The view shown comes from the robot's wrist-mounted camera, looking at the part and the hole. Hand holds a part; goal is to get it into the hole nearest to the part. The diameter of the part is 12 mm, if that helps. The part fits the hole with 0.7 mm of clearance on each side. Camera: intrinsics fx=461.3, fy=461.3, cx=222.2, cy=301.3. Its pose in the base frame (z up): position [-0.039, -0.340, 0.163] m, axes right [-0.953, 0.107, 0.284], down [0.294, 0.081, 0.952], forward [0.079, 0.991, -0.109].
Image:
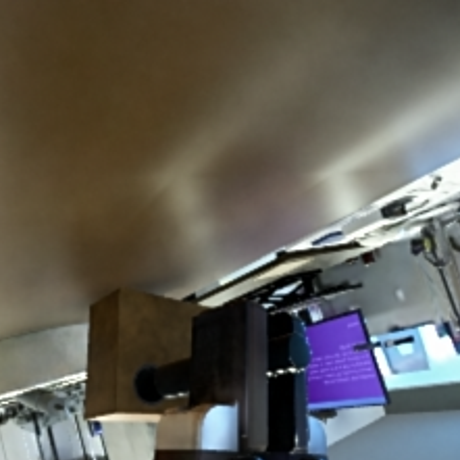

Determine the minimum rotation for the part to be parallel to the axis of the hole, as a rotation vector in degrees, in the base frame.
[1, -1, 3]

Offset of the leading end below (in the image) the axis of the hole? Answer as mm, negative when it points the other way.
0.3

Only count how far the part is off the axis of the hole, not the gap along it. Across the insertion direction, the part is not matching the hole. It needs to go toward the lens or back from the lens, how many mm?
Back from the lens, 7.6 mm.

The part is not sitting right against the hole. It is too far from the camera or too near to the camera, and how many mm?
Too near to the camera, by 7.6 mm.

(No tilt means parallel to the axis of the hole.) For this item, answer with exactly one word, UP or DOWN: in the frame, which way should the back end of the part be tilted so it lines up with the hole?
UP

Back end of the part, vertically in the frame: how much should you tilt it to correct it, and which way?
2°, up

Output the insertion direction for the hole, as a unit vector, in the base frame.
[0.75, 0.66, 0.00]

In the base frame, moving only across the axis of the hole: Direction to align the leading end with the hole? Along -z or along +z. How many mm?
-z, 0.1 mm
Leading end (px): [168, 380]
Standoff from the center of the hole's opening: 22.0 mm
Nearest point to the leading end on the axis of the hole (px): [186, 374]
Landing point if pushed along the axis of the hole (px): [134, 389]
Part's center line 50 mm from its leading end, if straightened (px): [279, 350]
